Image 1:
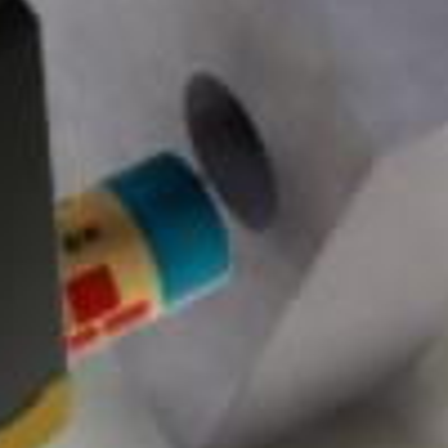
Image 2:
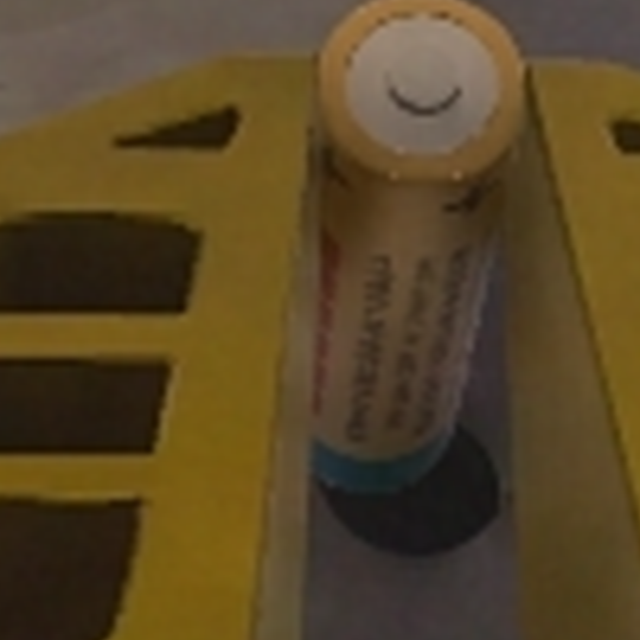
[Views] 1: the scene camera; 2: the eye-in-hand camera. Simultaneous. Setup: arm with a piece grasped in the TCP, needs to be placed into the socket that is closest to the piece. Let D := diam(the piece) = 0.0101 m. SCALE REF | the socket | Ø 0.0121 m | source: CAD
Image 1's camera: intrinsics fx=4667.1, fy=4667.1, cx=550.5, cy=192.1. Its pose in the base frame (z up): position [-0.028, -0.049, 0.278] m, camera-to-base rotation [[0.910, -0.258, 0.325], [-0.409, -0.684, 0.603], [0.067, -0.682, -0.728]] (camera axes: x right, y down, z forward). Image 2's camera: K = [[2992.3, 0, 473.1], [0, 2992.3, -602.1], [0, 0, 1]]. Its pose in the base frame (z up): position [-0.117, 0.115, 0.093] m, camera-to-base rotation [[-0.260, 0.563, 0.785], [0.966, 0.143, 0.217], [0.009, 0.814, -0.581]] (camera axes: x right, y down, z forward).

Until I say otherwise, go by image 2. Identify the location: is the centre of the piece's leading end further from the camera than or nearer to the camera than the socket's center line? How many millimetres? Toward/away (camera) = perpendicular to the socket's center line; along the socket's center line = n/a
0 mm
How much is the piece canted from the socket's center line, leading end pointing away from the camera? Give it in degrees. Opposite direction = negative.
-4
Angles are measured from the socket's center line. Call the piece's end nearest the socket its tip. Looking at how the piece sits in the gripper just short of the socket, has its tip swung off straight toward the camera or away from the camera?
Its tip has swung 4° toward the camera.
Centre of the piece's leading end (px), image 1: (202, 212)
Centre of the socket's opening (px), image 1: (230, 152)
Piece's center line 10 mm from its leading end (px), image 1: (77, 272)
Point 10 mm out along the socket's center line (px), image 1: (107, 208)
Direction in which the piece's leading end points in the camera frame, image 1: [0.83, -0.41, 0.38]
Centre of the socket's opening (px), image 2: (415, 450)
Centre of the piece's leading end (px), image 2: (367, 411)
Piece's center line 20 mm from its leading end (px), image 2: (390, 273)
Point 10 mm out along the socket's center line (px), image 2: (425, 397)
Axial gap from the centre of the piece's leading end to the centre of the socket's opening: 4 mm
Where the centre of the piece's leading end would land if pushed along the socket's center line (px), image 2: (364, 432)
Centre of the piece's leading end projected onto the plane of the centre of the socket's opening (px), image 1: (253, 189)
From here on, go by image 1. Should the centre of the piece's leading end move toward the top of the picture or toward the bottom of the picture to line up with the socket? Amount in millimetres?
3 mm up
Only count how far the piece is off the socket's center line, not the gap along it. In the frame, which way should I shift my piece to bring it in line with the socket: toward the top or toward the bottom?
top
